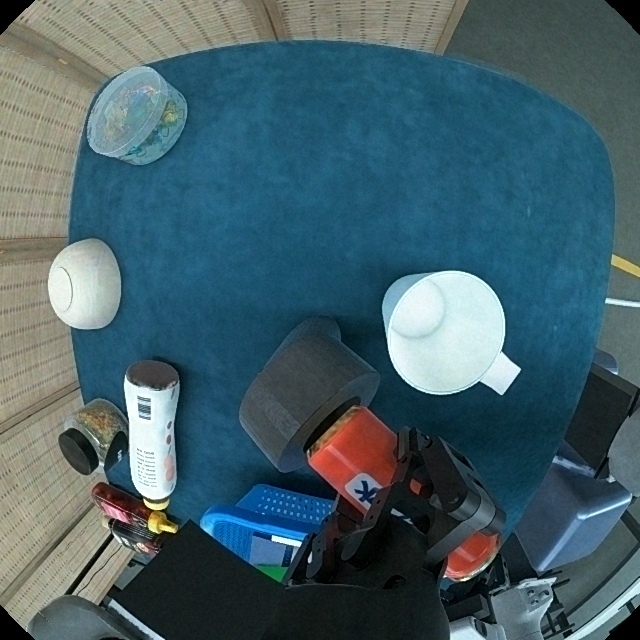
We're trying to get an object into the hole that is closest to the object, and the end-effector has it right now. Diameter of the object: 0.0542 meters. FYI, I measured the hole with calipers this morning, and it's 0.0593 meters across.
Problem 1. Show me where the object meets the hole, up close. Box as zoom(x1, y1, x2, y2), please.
zoom(220, 290, 570, 640)
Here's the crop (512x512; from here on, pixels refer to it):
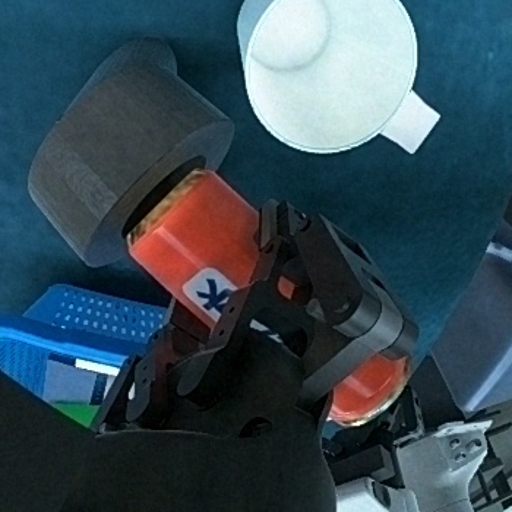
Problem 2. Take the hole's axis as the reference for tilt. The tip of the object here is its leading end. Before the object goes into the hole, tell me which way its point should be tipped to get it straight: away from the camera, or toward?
Away
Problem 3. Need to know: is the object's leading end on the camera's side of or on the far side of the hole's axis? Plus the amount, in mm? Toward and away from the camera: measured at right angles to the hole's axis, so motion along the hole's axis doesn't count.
Unclear from this view: somewhere between 26 mm to the camera's side and 13 mm to the camera's side. I'd look again from closer, or from another side.
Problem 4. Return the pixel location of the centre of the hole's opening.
(165,199)
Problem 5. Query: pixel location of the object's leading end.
(161,203)
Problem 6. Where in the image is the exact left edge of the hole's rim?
(124,238)
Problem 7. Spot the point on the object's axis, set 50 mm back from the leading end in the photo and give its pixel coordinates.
(238,274)
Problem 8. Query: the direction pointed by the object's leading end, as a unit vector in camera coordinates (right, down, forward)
[-0.70, -0.64, 0.30]
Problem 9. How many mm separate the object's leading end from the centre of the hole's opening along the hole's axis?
5 mm
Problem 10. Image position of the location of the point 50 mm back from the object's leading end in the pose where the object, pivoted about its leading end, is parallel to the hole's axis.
(240,276)
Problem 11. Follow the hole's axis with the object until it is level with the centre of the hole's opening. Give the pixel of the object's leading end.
(154,195)
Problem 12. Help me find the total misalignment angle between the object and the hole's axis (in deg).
13.0 deg
